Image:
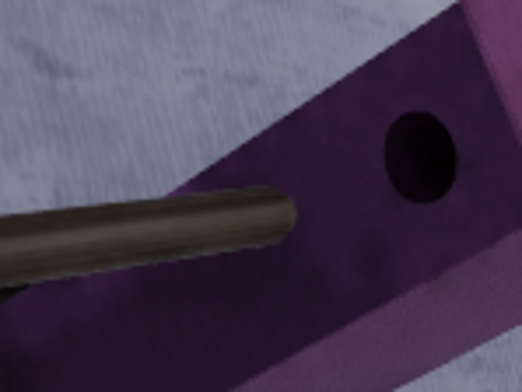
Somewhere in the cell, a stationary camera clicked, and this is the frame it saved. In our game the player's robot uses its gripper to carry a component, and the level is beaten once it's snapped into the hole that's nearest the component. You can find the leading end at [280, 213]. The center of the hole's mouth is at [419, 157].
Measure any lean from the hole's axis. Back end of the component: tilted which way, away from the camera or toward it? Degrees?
Toward the camera, 4°
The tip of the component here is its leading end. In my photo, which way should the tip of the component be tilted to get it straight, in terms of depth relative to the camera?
Toward the camera
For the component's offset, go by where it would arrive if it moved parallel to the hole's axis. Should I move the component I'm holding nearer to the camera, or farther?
I should move it nearer.
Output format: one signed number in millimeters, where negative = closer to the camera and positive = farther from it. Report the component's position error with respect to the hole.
6.0
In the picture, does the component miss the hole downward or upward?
It misses downward in the picture.
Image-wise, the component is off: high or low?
Low
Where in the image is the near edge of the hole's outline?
[456, 150]
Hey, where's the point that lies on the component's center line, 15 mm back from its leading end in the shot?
[152, 230]
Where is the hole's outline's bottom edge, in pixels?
[428, 204]
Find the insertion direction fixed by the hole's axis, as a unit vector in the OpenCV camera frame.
[0.60, -0.23, 0.76]
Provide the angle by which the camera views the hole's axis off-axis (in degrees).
39
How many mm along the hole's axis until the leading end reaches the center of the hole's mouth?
11.1 mm
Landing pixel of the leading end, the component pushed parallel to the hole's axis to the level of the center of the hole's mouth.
[369, 196]
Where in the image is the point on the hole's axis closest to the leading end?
[330, 173]
